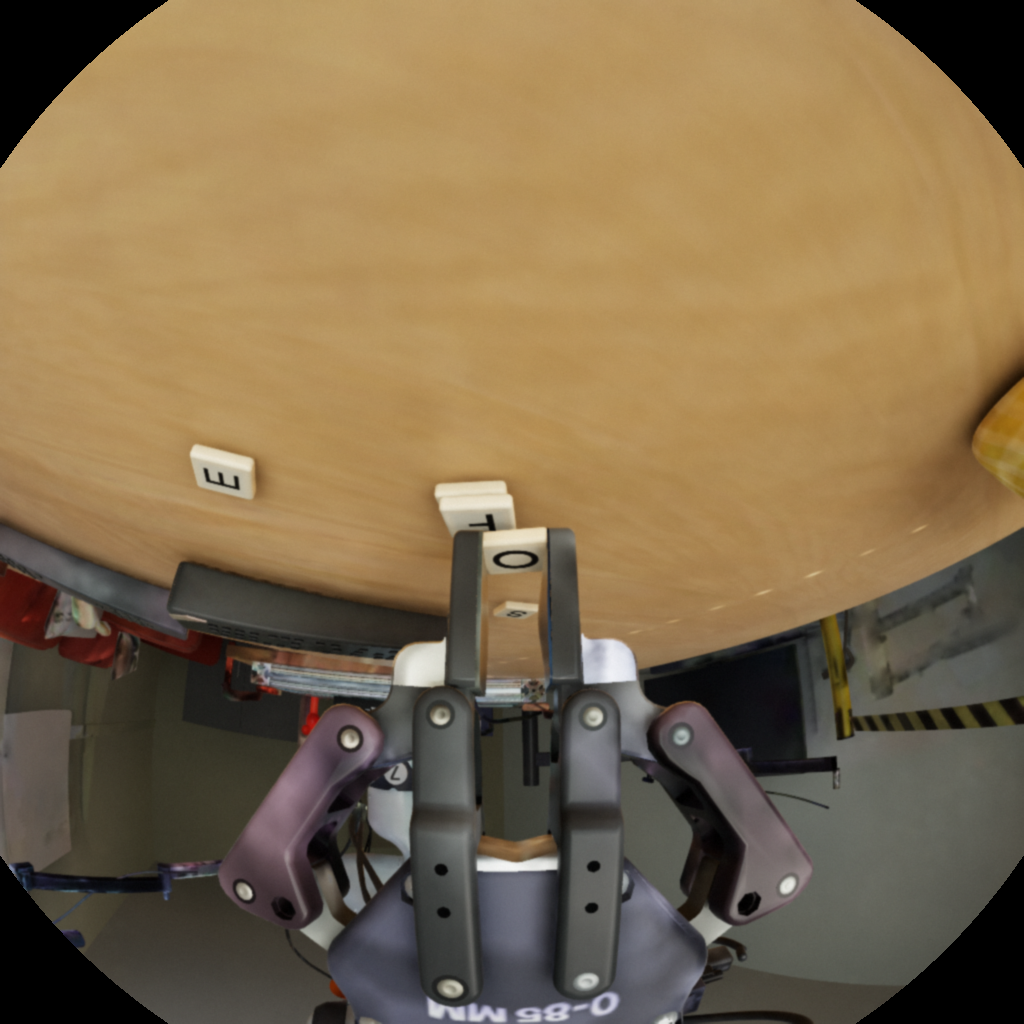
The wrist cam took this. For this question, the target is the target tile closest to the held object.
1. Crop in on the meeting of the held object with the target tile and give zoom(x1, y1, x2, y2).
zoom(340, 390, 630, 680)
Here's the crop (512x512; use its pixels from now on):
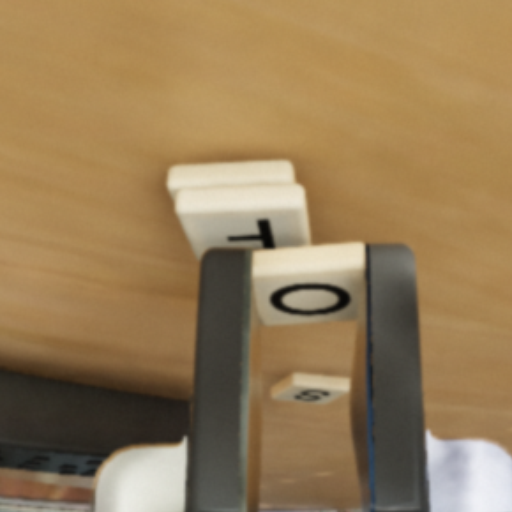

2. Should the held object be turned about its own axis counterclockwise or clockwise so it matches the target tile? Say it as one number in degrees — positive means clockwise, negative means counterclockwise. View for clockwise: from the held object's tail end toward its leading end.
6

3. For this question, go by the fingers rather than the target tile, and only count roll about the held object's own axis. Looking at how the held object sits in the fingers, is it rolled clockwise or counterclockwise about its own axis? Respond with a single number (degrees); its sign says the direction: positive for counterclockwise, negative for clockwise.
10

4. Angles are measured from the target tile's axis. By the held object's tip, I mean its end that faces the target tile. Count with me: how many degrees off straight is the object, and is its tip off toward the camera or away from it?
4 degrees, away from the camera.

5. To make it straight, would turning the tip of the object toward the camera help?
Yes

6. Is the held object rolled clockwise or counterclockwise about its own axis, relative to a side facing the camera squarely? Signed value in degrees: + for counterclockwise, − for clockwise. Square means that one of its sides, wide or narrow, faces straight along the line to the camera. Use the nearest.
9

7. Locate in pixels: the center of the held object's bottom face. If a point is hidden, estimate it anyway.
[309, 274]

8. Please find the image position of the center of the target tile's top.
[246, 237]

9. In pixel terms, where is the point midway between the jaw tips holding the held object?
[309, 277]

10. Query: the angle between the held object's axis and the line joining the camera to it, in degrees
63°

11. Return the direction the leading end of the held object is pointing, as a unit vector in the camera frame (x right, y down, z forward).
[0.00, -0.85, 0.52]

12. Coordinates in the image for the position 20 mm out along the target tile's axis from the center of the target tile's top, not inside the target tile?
[243, 365]

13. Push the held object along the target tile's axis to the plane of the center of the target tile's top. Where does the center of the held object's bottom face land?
[309, 237]

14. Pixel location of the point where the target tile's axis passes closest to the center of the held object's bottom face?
[245, 275]
